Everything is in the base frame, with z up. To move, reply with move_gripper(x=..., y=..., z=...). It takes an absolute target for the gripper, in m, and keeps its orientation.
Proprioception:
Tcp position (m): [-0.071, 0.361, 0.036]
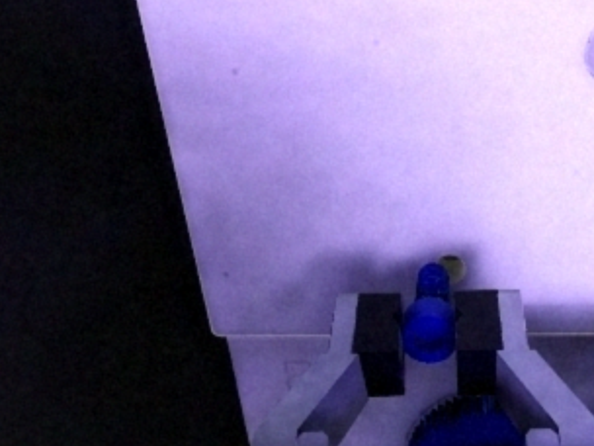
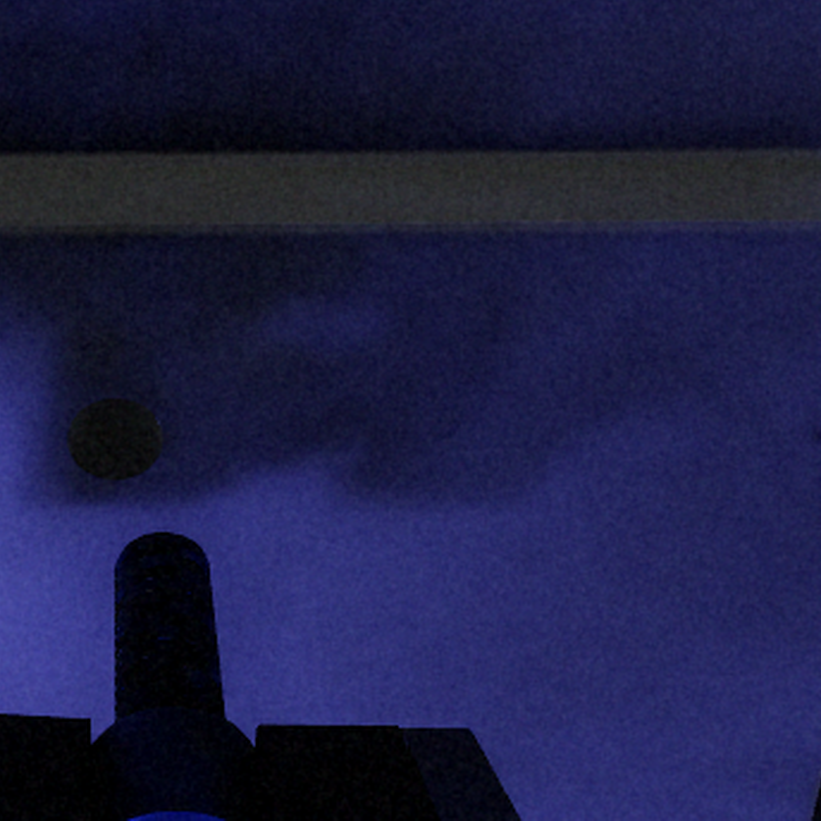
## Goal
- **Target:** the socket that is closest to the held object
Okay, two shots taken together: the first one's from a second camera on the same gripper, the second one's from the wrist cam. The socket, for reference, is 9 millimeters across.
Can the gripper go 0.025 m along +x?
move_gripper(x=-0.046, y=0.361, z=0.036)
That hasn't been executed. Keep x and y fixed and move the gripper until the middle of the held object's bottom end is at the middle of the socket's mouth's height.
move_gripper(x=-0.071, y=0.361, z=0.025)
